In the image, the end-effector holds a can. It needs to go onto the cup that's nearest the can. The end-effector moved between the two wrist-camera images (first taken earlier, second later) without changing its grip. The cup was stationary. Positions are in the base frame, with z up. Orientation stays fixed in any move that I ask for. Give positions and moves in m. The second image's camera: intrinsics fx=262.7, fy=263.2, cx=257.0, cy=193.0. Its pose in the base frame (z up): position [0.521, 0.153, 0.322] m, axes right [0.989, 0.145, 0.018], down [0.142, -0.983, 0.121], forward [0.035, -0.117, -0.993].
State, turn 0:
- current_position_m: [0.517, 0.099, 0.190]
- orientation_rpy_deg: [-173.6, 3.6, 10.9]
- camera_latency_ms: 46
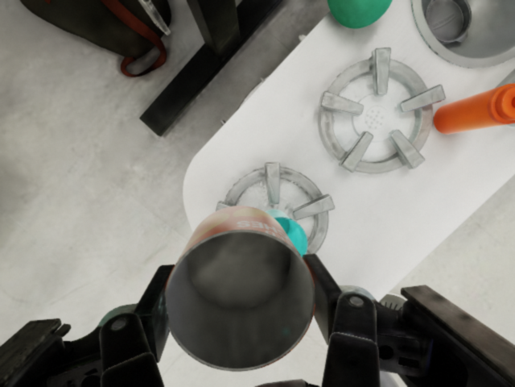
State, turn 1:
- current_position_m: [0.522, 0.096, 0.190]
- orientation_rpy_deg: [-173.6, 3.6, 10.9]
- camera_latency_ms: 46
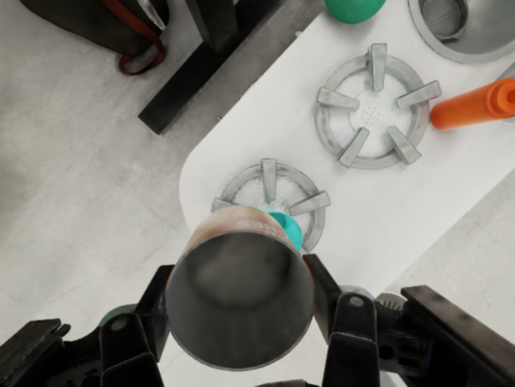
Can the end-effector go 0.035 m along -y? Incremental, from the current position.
[0.000, -0.035, 0.000]

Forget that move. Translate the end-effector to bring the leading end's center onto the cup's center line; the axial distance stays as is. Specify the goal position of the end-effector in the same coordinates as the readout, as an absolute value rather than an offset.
[0.550, 0.092, 0.190]
